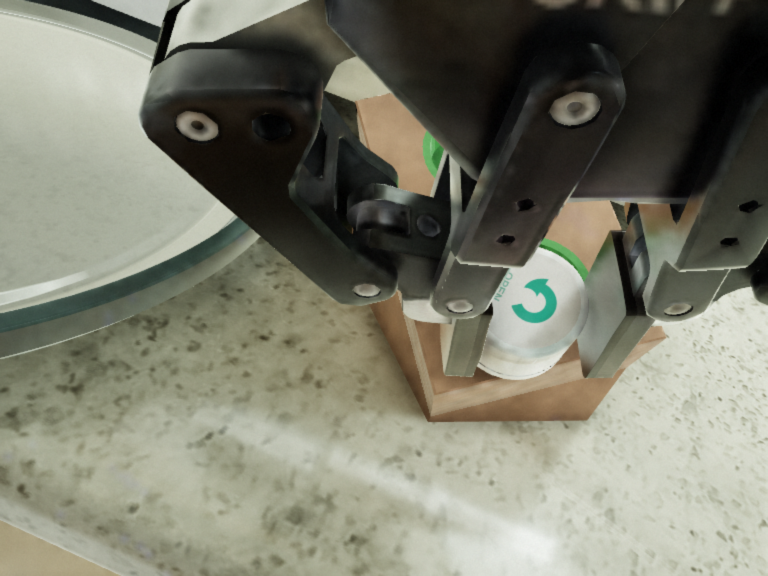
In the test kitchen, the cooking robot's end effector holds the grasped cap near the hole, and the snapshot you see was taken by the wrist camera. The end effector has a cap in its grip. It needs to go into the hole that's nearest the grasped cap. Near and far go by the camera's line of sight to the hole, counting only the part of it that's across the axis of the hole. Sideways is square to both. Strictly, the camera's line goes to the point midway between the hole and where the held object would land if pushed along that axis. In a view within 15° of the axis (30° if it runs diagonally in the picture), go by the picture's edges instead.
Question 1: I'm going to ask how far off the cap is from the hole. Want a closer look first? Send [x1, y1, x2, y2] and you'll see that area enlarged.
[360, 220, 640, 500]
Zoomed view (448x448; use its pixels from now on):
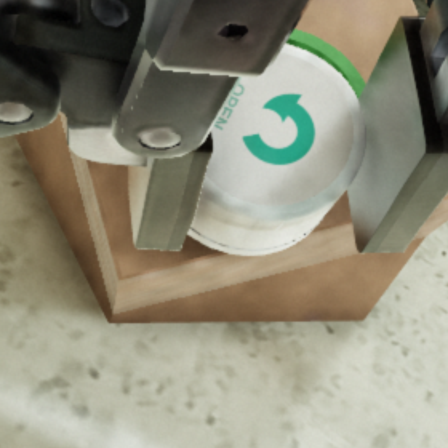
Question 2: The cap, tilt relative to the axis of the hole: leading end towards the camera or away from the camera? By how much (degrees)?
towards, 1 degree
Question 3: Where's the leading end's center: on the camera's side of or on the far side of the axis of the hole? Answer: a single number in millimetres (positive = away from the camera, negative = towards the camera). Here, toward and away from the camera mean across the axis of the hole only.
-14.5
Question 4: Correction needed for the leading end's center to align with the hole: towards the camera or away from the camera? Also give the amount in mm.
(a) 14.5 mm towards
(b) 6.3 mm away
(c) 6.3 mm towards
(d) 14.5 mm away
d
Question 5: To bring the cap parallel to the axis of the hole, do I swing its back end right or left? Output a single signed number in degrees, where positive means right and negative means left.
-1
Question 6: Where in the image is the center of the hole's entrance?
(271, 114)
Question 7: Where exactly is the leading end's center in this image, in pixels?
(242, 170)
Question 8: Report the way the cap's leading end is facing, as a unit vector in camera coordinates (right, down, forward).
[0.02, 0.36, 0.93]
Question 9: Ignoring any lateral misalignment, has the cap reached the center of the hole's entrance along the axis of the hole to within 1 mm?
no
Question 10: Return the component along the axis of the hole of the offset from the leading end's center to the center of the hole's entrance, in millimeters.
6.2 mm
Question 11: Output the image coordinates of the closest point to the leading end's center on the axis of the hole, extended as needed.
(278, 102)
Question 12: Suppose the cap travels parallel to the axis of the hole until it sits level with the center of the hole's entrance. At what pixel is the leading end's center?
(237, 180)
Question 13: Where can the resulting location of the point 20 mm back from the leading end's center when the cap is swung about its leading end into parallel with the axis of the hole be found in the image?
(262, 132)
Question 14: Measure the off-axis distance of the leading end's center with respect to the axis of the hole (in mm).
14.5 mm
